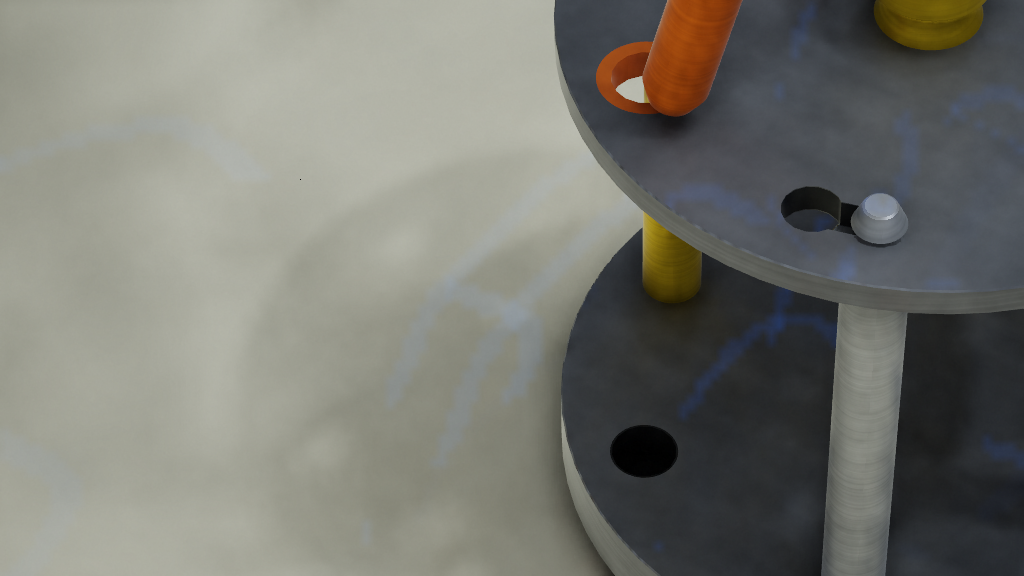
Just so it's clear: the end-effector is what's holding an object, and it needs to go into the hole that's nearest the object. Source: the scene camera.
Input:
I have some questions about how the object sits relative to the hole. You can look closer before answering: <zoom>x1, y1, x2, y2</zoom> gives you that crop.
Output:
<zoom>480, 0, 780, 300</zoom>
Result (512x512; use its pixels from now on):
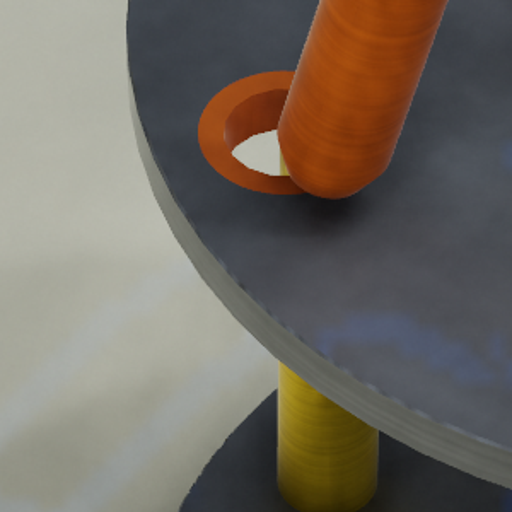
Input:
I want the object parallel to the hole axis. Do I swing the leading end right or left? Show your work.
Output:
Leading end at [325, 167]
20 mm back along its center line: [371, 35]
If it were straight, that would be at [327, 26]
The difference has a component of 44.0 px right
At about 10.06 px/mm, that's 44.0 / 10.06 = 4.4 mm
Its tail end leans asin(4.4 / 20) = 13° that way, so its leading end points left
Final answer: Right
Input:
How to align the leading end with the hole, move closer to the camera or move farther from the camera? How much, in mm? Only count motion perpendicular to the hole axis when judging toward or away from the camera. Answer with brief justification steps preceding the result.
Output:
Leading end at [325, 167], hole at [285, 132]
Gap along the axis ≈ 4.5 mm
Pushed straight in, it lands at [325, 197]
Its miss has a component of 65.0 px closer to the camera
Scale that way ≈ 6.94 px/mm
Offset = 65.0 / 6.94 = 9.4 mm
Final answer: 9.4 mm farther
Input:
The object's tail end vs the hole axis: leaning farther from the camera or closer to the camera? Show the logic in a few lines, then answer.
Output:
If it were straight, the object would be seen about 45° from end-on
It's seen about 44° from end-on
Its tail end leans 45 - 44 = 1° closer to the camera, so its leading end points farther from the camera
Final answer: Closer
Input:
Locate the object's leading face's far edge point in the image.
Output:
[326, 131]
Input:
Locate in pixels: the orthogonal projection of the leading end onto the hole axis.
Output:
[285, 101]
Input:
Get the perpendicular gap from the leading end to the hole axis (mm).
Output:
10.3
